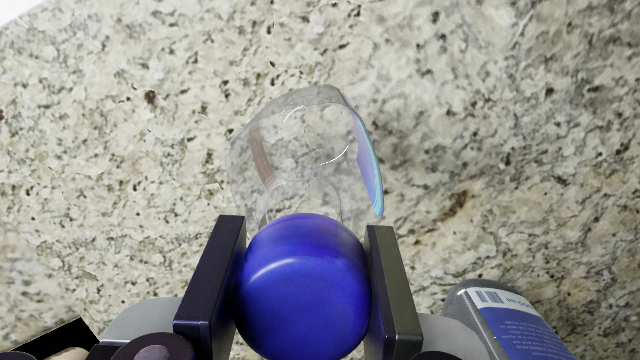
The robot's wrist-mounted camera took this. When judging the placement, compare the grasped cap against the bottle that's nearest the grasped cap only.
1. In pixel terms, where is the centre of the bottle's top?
[303, 213]
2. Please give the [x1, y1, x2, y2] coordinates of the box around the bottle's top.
[258, 170, 347, 253]
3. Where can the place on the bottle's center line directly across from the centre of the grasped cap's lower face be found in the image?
[298, 269]
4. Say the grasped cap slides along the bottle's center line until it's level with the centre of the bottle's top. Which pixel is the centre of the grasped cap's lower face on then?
[308, 213]
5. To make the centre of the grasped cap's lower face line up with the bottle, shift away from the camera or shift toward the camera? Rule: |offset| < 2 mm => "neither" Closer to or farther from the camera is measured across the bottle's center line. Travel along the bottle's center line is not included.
neither
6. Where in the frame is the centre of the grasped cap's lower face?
[305, 268]
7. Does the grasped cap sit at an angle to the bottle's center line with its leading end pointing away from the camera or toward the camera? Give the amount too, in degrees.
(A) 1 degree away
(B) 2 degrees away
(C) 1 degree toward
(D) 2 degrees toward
D
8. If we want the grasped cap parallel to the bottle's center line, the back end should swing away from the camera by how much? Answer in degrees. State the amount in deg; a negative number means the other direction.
-2
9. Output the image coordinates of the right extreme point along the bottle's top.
[348, 216]
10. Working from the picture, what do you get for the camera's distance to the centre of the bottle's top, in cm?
13.9 cm
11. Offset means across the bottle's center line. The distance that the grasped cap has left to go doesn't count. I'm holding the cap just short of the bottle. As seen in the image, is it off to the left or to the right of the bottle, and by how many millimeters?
To the right, 1.9 mm
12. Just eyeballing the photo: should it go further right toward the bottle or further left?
It should go further left.
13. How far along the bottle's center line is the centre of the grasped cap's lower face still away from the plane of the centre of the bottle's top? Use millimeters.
37.5 mm
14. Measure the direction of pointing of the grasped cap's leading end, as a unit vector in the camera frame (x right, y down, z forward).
[0.01, -0.33, 0.95]
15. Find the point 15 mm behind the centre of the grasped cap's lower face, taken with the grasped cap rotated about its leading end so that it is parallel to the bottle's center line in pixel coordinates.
[303, 303]
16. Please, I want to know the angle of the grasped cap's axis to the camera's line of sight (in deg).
31 degrees
